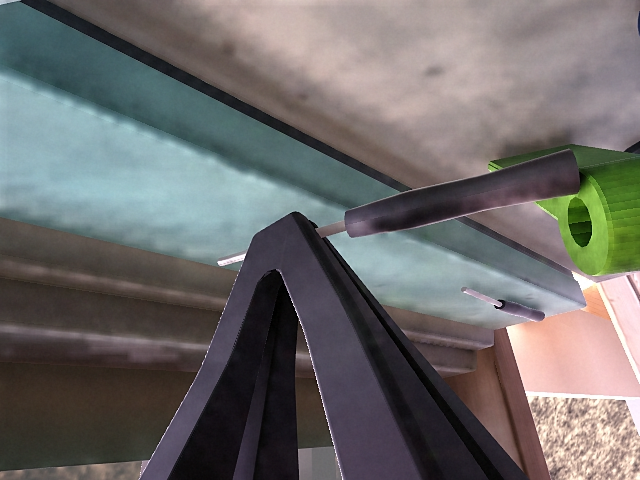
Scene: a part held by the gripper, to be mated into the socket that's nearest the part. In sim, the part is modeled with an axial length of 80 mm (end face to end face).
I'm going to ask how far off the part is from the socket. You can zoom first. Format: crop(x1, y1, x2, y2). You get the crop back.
crop(330, 0, 630, 300)
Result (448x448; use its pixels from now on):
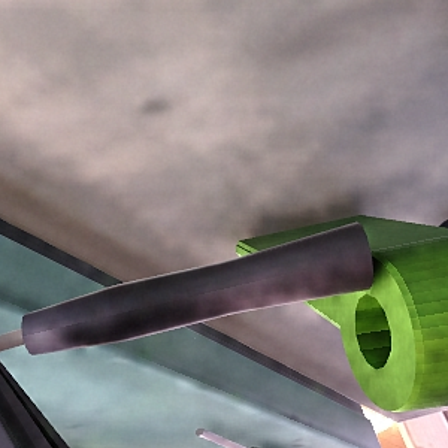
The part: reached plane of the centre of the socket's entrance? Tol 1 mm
Yes
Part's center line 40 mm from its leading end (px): (22, 325)
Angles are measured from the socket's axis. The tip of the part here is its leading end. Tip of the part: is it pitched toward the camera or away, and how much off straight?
Toward, 10°
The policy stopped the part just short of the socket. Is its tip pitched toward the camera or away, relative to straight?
Its tip is pitched toward the camera.
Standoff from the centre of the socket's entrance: 0.7 mm
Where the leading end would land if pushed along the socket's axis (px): (370, 254)
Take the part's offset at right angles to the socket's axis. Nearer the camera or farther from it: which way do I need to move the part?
Farther from it.
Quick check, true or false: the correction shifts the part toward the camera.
False
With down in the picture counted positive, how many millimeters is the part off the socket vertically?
-8.5 mm
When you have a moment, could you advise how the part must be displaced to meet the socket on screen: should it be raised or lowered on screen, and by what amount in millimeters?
Lowered, 8.5 mm
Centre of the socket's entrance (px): (371, 332)
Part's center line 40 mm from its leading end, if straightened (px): (7, 324)
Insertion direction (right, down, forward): [0.95, -0.17, -0.26]
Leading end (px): (362, 255)
